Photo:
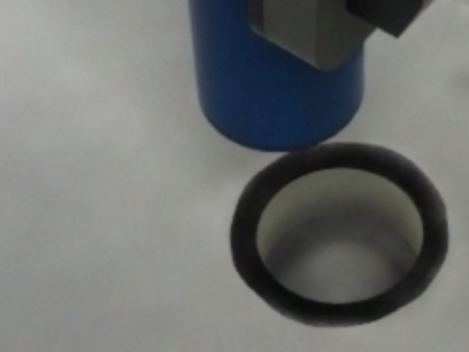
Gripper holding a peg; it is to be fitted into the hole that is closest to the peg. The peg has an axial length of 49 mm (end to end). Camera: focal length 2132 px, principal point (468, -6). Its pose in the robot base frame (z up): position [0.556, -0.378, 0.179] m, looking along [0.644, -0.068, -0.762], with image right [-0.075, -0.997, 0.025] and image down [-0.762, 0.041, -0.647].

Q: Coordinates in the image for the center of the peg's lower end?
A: (281, 88)
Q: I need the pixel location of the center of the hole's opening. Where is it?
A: (339, 231)
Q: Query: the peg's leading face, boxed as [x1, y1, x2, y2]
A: [197, 24, 364, 155]
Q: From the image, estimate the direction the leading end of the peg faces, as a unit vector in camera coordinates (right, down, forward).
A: [-0.03, 0.65, 0.76]
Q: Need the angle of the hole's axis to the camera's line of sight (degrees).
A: 34°
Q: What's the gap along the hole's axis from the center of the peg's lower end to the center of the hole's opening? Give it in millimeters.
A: 24.9 mm
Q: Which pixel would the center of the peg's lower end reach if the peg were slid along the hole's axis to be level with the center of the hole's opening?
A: (291, 237)
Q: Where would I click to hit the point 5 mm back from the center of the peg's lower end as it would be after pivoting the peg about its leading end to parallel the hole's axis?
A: (278, 54)
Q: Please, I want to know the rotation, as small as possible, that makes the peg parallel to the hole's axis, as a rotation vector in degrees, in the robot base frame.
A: [0, 0, 0]
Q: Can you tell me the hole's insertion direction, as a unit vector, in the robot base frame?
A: [0.00, 0.00, -1.00]
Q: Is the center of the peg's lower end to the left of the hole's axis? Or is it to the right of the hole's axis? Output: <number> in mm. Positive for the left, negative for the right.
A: 5.0
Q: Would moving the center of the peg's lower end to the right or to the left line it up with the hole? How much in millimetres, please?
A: Right, 5.0 mm
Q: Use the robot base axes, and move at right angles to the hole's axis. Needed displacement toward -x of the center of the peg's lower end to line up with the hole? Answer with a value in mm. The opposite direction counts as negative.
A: -0.4
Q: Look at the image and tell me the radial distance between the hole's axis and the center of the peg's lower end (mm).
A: 5.0 mm
